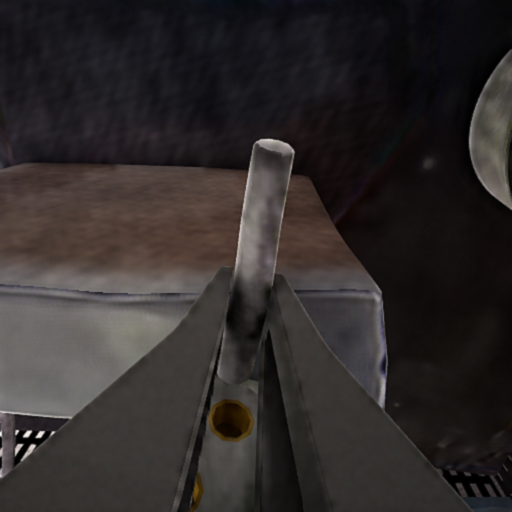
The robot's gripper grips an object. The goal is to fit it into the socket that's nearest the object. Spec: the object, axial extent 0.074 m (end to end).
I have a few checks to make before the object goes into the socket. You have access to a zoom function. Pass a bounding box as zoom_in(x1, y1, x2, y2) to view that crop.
zoom_in(80, 260, 330, 510)
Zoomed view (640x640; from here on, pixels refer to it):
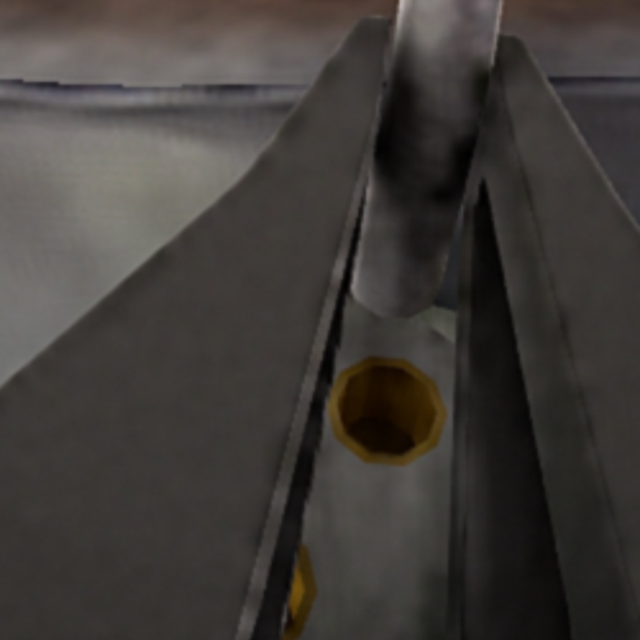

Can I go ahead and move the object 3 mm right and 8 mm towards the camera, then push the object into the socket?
Yes. It's already straight, so go ahead.
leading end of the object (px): [393, 282]
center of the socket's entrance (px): [386, 408]
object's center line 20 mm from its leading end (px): [415, 175]
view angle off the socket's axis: 28°
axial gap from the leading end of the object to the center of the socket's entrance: 15 mm
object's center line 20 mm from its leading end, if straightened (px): [416, 176]
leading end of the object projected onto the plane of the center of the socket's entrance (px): [378, 350]
